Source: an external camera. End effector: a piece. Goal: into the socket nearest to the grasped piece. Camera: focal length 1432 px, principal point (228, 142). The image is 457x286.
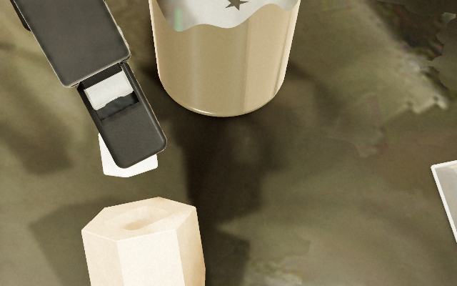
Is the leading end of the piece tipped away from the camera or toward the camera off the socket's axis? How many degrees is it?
toward, 4°

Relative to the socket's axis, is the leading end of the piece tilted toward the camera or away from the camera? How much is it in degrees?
toward, 4°

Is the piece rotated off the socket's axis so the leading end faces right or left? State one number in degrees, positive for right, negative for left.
-2
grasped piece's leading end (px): (131, 171)
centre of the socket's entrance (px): (138, 217)
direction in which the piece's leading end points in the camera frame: [0.11, 0.96, 0.24]
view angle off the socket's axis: 70°
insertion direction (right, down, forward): [0.14, 0.94, 0.31]
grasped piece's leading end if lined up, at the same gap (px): (130, 171)
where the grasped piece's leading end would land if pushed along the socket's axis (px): (139, 218)
